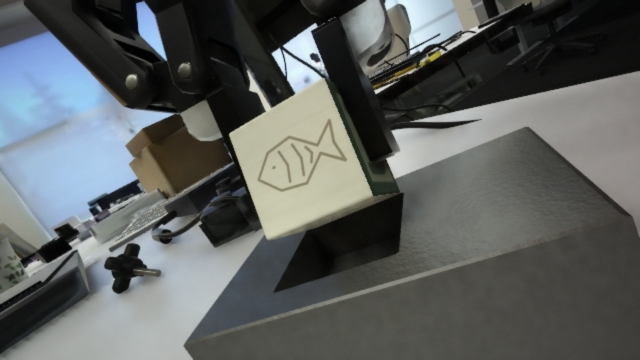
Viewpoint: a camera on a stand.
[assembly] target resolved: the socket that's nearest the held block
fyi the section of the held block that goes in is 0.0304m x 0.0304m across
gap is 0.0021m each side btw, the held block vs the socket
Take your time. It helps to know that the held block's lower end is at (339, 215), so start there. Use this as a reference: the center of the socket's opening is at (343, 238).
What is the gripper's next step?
Tilt the held block's rear end 7.5° left and 22.1° to the near side, pivoting on its bottom. Shift the held block 0.002 m left. Then push it straight in.

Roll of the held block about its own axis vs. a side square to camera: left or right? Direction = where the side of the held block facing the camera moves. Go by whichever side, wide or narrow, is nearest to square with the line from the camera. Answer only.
Left

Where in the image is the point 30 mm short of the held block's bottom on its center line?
(301, 117)

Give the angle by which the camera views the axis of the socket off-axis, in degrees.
67.6°

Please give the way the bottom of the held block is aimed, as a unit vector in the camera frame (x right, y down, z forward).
[0.36, 0.92, -0.16]

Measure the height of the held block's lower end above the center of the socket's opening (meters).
0.007 m

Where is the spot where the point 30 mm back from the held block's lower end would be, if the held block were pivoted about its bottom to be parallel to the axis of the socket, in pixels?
(286, 117)

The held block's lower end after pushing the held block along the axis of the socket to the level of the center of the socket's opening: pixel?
(350, 235)
